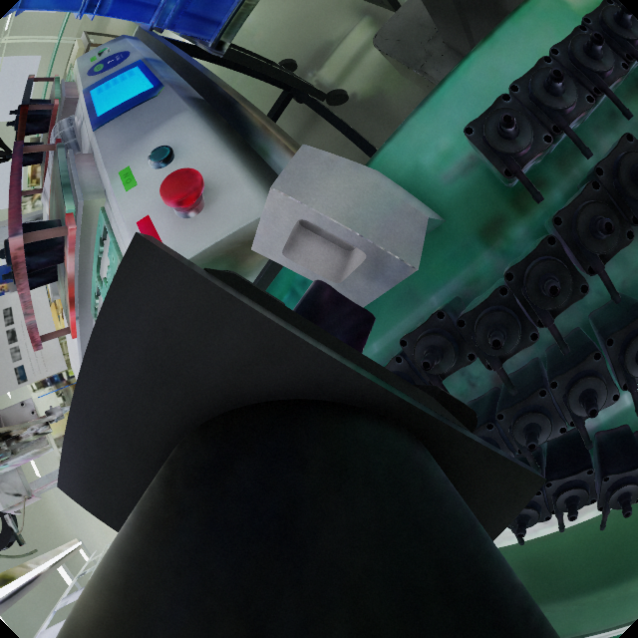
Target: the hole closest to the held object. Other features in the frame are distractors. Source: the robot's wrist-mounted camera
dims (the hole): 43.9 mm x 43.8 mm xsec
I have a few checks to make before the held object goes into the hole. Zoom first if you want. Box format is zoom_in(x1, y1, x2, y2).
zoom_in(200, 150, 470, 420)
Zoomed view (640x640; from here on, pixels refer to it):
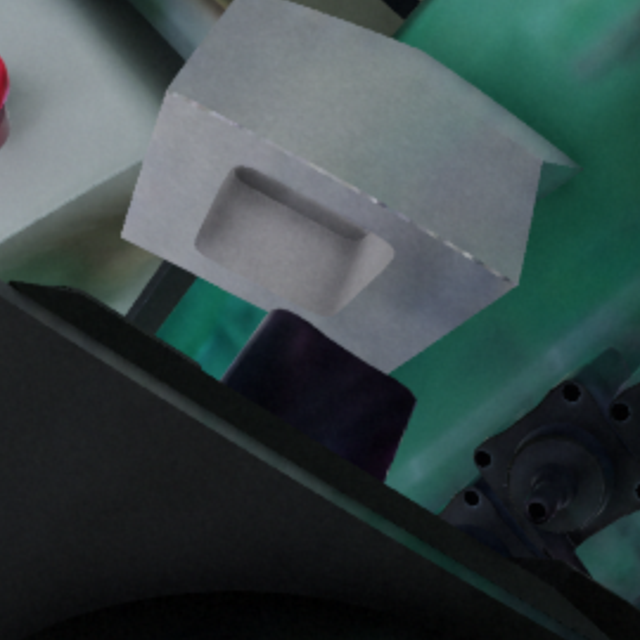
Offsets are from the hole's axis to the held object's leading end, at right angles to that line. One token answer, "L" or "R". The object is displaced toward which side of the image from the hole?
R
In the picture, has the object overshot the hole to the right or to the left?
It has overshot to the right.
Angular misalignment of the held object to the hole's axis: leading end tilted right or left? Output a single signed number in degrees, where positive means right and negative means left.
8
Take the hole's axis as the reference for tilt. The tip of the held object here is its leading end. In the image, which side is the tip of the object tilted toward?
Right
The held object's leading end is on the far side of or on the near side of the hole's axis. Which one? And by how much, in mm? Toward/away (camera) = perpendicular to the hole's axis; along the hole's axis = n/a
0.4 mm to the far side
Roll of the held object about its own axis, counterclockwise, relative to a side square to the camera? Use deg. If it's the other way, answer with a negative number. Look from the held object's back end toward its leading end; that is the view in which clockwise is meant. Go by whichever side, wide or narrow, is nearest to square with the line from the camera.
-8
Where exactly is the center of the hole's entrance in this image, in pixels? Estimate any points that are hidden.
[287, 248]
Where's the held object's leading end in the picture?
[321, 378]
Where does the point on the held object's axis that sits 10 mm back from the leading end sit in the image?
[302, 412]
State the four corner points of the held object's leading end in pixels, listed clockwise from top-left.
[276, 299], [426, 397], [357, 441], [233, 362]
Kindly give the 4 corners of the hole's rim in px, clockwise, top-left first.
[234, 158], [403, 250], [328, 321], [189, 249]
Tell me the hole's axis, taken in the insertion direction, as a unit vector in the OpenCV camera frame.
[0.34, -0.85, 0.40]
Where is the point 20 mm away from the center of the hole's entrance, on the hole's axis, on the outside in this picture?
[258, 311]
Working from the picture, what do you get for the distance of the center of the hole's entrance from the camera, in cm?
18.1 cm
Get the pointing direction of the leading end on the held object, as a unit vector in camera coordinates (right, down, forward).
[0.46, -0.79, 0.41]
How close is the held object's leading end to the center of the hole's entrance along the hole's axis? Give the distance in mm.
29.9 mm
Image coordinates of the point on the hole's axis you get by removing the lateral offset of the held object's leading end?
[243, 345]
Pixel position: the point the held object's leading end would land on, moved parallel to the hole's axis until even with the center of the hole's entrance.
[359, 279]
